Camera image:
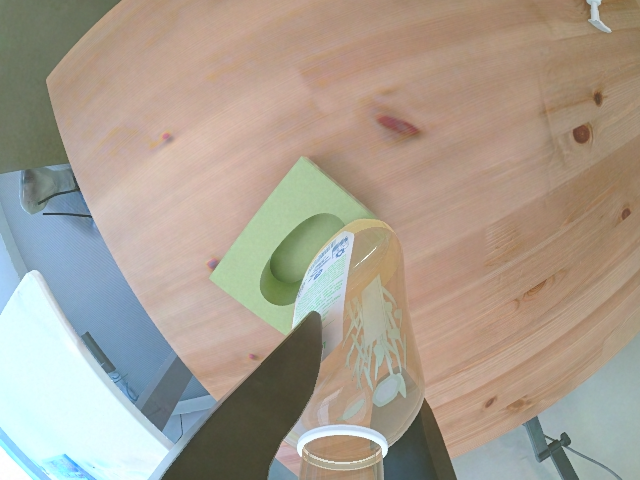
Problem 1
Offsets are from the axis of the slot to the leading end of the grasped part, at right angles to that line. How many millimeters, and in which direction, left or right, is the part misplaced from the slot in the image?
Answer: 29.0 mm, right
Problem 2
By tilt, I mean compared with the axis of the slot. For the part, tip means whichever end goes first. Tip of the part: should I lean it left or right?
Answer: Left.
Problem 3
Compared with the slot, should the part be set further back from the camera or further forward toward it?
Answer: Further back
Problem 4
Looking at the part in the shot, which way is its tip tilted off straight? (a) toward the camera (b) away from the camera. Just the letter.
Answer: a
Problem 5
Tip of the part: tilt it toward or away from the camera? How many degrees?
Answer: Away, 4.1°
